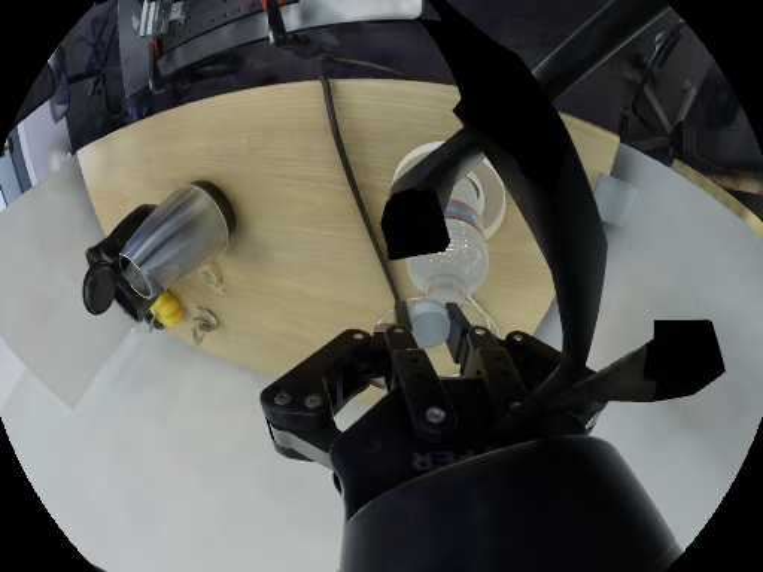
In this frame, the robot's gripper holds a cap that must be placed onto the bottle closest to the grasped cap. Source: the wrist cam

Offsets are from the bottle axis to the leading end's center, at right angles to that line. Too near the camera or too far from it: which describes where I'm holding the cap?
Too far from it.
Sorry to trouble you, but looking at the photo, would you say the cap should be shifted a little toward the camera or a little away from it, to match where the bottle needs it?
toward
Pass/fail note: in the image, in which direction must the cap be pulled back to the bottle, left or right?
Right
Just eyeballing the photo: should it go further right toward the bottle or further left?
It should go further right.
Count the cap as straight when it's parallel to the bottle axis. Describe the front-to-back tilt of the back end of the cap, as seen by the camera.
Leaning toward the camera
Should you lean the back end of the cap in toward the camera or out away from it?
away
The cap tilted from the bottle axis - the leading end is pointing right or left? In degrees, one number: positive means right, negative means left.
-14
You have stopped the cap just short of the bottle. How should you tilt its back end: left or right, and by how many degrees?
Left, 14°
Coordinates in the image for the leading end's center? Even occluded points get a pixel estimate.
(425, 320)
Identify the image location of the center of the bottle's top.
(444, 304)
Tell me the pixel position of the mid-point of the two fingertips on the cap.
(423, 315)
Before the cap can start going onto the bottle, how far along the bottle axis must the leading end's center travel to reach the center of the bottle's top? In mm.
13.7 mm
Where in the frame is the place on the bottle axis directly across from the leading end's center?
(443, 319)
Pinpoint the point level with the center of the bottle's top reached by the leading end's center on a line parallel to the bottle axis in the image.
(427, 304)
